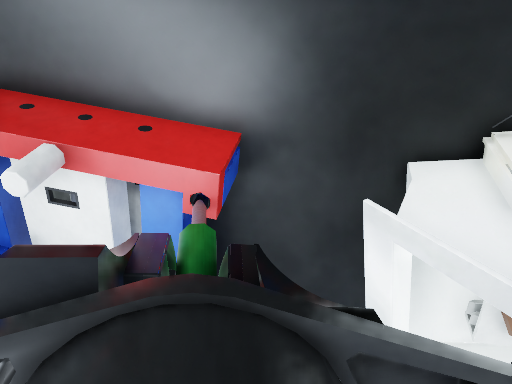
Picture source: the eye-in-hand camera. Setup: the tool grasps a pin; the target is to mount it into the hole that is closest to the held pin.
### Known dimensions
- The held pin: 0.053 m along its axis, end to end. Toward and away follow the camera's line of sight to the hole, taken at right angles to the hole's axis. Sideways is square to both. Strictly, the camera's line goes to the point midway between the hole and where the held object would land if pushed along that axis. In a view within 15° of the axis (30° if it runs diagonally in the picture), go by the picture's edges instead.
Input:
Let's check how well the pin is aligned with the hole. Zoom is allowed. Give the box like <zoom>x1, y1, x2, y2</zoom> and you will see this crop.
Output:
<zoom>140, 160, 240, 260</zoom>
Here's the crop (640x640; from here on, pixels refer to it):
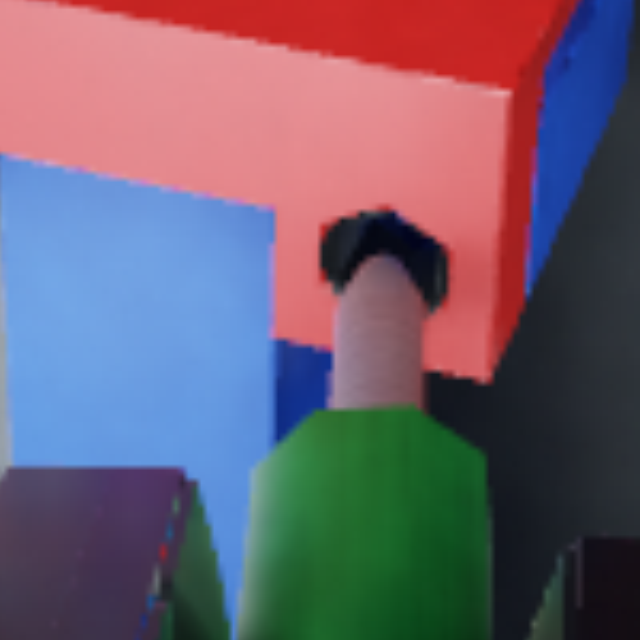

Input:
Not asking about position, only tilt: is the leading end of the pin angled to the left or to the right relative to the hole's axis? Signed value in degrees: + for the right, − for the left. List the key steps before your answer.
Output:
Leading end at x=383, y=270
30 mm back along its center line: x=370, y=554
If it were straight, that would be at x=234, y=543
The difference has a component of 124.1 px to the right
At about 16.83 px/mm, that's 124.1 / 16.83 = 7.4 mm
Its back end leans asin(7.4 / 30) = 14° that way, so its leading end points to the left
Answer: -14

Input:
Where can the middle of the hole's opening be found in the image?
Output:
x=383, y=269

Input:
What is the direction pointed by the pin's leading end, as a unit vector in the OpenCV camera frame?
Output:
[-0.09, -0.54, 0.83]

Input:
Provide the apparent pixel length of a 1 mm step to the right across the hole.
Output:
14.6

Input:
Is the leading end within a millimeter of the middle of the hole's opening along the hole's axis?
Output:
Yes

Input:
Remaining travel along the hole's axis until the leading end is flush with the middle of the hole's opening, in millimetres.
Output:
0.3 mm

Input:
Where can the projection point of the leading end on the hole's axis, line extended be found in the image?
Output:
x=382, y=271

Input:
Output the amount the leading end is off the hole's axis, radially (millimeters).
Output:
0.2

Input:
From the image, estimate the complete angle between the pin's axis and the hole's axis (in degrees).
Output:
16
